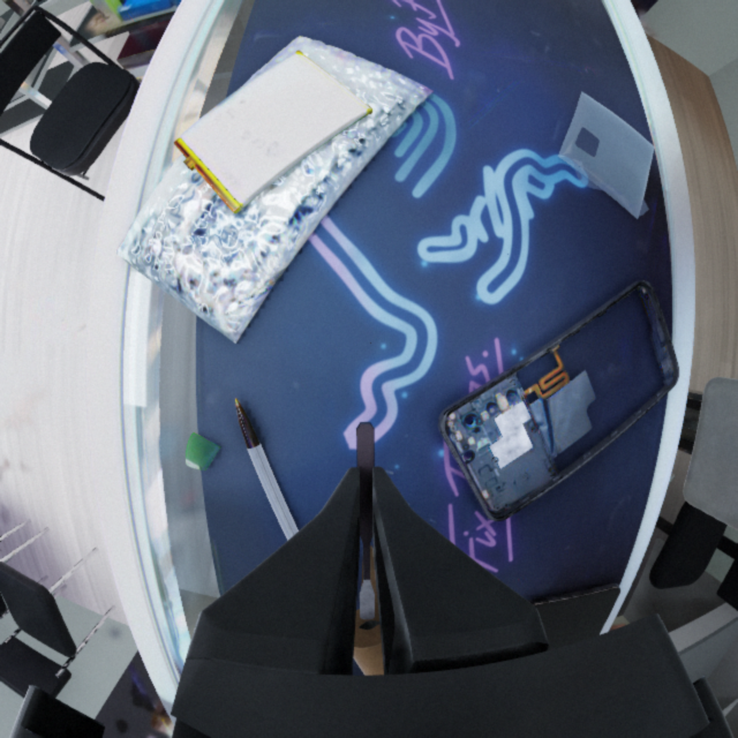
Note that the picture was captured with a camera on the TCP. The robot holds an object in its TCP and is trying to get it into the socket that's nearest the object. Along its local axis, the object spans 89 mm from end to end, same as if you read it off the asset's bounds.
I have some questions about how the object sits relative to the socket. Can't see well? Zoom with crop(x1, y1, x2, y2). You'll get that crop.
crop(310, 530, 430, 650)
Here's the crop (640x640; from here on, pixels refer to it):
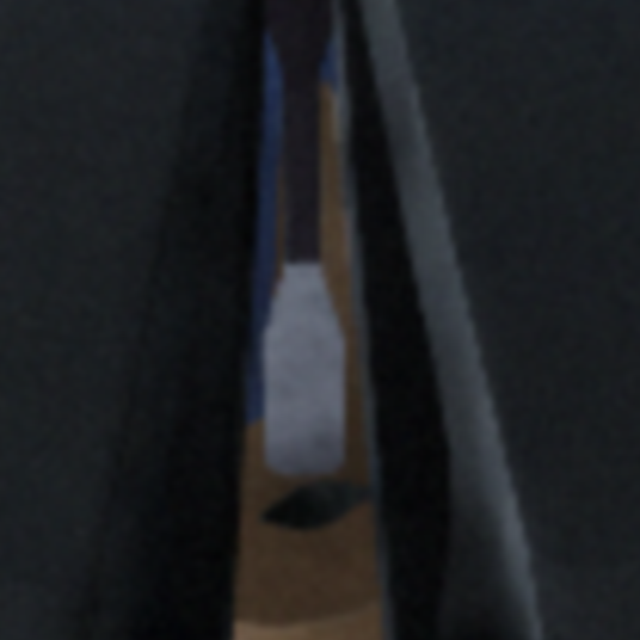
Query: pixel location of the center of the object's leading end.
(305,473)
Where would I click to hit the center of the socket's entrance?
(316,504)
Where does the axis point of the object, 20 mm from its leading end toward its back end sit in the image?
(303,306)
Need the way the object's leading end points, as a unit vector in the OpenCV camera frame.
[0.00, 0.98, 0.17]
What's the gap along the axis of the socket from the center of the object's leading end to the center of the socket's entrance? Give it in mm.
1.8 mm
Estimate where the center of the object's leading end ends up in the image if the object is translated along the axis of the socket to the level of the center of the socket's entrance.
(312,487)
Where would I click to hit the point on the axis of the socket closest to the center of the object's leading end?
(308,490)
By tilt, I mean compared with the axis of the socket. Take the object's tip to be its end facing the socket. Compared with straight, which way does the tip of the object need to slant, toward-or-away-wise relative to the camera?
Toward the camera
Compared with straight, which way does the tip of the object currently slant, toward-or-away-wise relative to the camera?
Away from the camera
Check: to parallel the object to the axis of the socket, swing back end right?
no
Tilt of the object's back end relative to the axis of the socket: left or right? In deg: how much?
16° right
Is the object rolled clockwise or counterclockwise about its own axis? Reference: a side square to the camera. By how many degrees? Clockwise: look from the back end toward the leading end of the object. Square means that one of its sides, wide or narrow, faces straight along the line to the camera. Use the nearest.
Hard to tell from this view: somewhere between 5° clockwise and 24° counterclockwise. A closer look or another angle would help.
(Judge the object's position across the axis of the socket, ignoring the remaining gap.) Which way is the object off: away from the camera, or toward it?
away
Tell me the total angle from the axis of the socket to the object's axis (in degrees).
19
